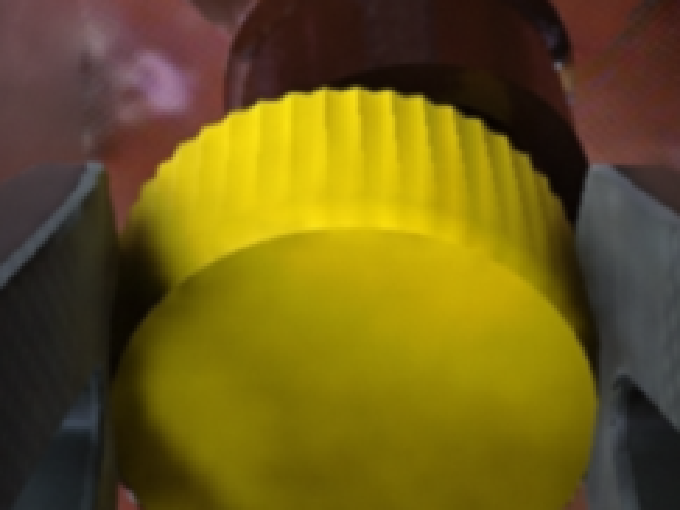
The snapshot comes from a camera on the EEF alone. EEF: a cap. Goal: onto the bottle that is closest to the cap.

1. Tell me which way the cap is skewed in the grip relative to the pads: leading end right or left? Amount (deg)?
0°
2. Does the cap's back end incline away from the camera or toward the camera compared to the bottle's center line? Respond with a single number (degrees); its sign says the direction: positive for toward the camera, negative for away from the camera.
+8
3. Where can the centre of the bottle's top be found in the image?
(411, 206)
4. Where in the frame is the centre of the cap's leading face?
(343, 290)
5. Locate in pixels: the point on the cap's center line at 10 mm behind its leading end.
(347, 386)
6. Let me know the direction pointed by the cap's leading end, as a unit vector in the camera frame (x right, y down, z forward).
[0.07, -0.52, 0.85]
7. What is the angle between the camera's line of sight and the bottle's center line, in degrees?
42
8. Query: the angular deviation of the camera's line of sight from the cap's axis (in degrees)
36
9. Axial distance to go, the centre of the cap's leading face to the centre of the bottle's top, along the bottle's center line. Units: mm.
8 mm
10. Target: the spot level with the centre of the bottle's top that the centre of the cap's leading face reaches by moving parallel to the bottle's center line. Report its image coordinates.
(337, 207)
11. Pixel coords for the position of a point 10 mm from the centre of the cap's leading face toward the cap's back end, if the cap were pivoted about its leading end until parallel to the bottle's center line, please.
(350, 403)
